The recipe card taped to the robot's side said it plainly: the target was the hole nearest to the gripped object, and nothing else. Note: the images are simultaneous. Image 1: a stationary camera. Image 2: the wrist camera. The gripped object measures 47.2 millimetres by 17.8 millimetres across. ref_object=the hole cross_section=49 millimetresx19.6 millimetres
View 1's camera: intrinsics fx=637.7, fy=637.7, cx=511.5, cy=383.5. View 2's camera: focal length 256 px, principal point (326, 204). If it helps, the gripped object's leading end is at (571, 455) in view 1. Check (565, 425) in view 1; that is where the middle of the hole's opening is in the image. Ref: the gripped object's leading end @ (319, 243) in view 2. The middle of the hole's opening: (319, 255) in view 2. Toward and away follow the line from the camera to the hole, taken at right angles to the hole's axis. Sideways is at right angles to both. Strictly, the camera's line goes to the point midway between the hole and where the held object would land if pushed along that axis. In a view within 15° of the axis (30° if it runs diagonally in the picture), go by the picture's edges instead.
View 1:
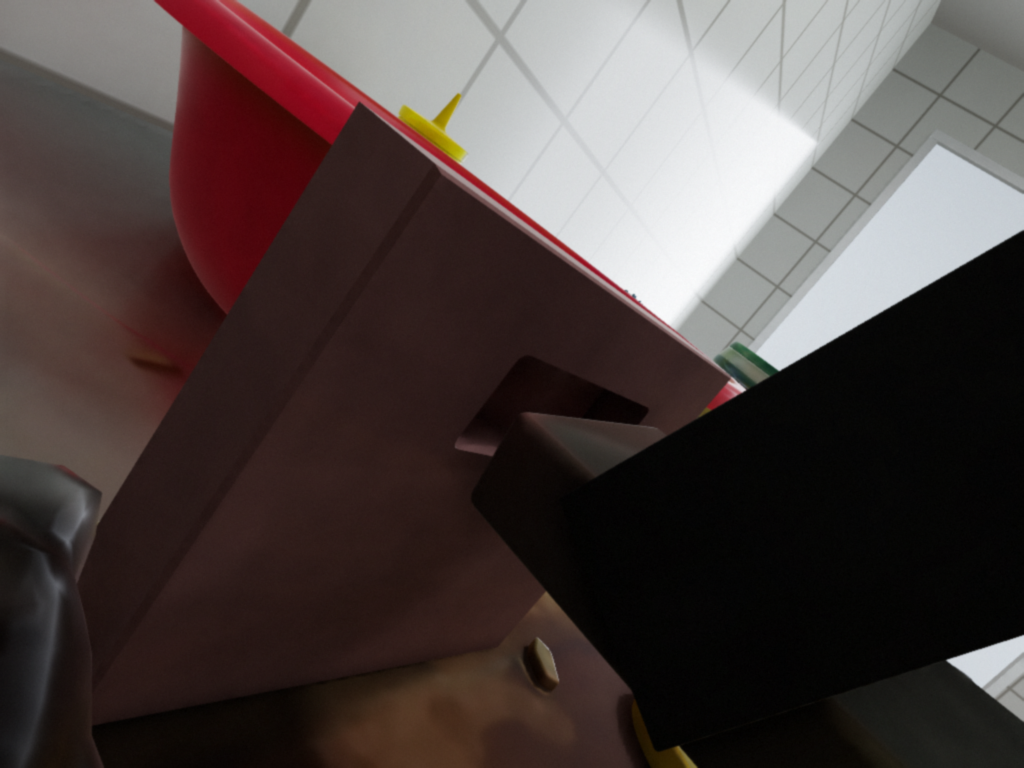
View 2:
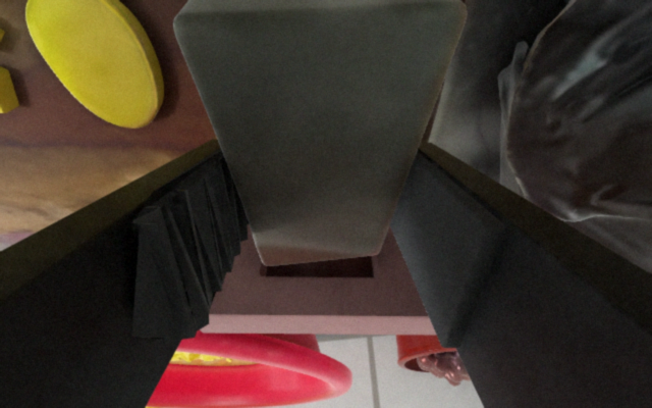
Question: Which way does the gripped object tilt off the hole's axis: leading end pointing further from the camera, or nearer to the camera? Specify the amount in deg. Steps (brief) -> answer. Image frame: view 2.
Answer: If it were straight, the gripped object would be seen about 34° from end-on
It's seen about 30° from end-on
Its back end leans 34 - 30 = 4° nearer to the camera, so its leading end points further from the camera
So: Further, 4 degrees
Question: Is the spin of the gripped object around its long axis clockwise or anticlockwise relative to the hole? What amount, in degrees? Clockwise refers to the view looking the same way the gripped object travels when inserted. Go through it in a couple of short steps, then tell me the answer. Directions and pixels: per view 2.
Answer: Across its leading end, its midline runs from (263, 248) to (373, 238)
Matched to the hole, that would run from (264, 242) to (374, 243)
So it's rolled about 7° anticlockwise
So: Anticlockwise, 7 degrees
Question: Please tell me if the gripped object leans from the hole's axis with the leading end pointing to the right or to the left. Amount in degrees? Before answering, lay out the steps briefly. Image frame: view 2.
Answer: Leading end at (319, 243)
50 mm back along its center line: (319, 148)
If it were straight, that would be at (317, 140)
The difference has a component of 0.9 px to the right
At about 3.67 px/mm, that's 0.9 / 3.67 = 0.2 mm
Its back end leans asin(0.2 / 50) = 0° that way
So: 0 degrees
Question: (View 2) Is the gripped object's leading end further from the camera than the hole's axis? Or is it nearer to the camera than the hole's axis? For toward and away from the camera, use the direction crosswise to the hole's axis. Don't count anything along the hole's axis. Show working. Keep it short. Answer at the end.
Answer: View 2: leading end at (319, 243), hole at (319, 255)
View 1: leading end at (571, 455), hole at (565, 425)
Let g be the gap along the axis, d the offset away from view 2's camera, and s the offset to the right in view 2
s ≈ 0.1 mm
In view 2 it looks 5.2 mm out along the axis: 0.52 g + 0.85 d = 5.2
In view 1 it looks 4.7 mm out along the axis: 0.88 g + 0.14 d - 0.46 s = 4.7
Solving: g = 4.9 mm, d = 3.1 mm
So: Further
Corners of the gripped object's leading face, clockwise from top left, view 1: (514, 404), (656, 424), (612, 491), (461, 494)
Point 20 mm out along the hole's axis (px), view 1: (637, 501)
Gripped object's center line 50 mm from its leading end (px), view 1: (807, 676)
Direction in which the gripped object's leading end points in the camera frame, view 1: [-0.60, -0.54, 0.59]
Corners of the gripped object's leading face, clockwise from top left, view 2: (264, 230), (368, 221), (378, 256), (263, 268)
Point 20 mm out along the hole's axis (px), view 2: (319, 227)
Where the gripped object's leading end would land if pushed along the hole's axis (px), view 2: (319, 249)
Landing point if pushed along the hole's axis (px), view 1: (555, 438)
